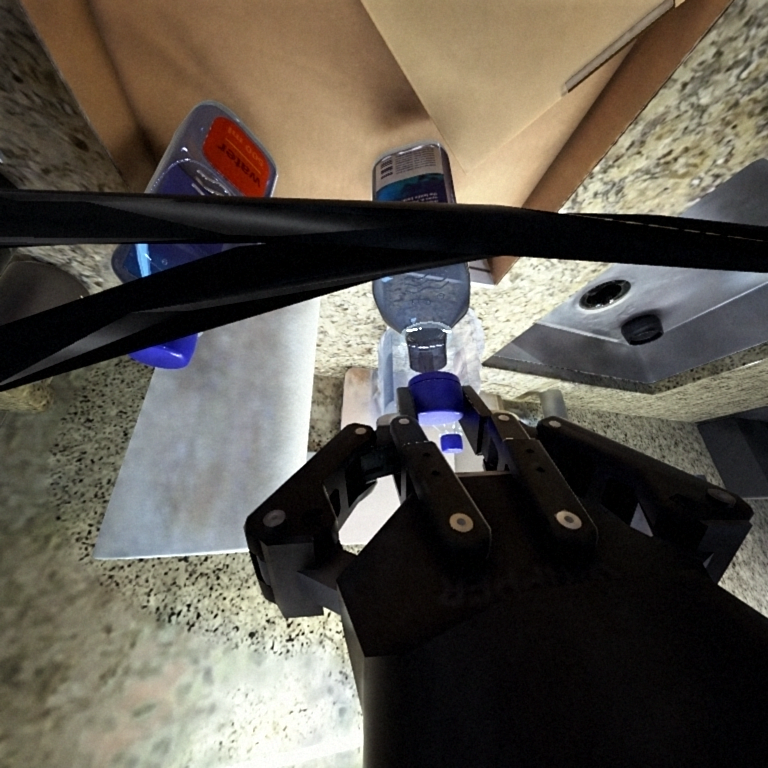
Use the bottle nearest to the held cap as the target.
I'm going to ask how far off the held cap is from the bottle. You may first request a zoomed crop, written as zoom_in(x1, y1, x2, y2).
zoom_in(360, 310, 500, 450)
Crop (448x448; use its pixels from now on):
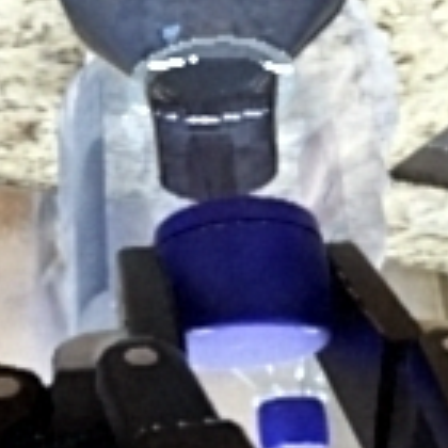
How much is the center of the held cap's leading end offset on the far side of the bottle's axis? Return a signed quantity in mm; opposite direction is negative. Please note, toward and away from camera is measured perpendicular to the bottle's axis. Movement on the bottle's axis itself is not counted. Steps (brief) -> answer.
Leading end at (234, 229), bottle at (218, 174)
Gap along the axis ≈ 13.7 mm
Pushed straight on, it lands at (227, 161)
Its miss has a component of 12.4 px toward the camera
Scale that way ≈ 2.54 px/mm
Offset = 12.4 / 2.54 = 4.9 mm
Answer: -4.9
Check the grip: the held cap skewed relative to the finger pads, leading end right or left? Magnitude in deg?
1 degree right
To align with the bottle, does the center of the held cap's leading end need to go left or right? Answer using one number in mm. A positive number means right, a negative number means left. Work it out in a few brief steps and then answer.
Leading end at (234, 229), bottle at (218, 174)
Gap along the axis ≈ 13.7 mm
Pushed straight on, it lands at (227, 161)
Its miss has a component of 10.4 px right
Scale that way ≈ 5.48 px/mm
Offset = 10.4 / 5.48 = 1.9 mm
Answer: -1.9
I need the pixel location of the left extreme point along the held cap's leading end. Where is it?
(151, 237)
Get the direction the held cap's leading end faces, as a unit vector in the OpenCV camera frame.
[-0.02, -0.92, 0.40]
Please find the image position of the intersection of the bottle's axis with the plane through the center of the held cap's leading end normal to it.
(224, 241)
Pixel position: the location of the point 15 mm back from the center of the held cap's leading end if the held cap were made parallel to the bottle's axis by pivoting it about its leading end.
(241, 309)
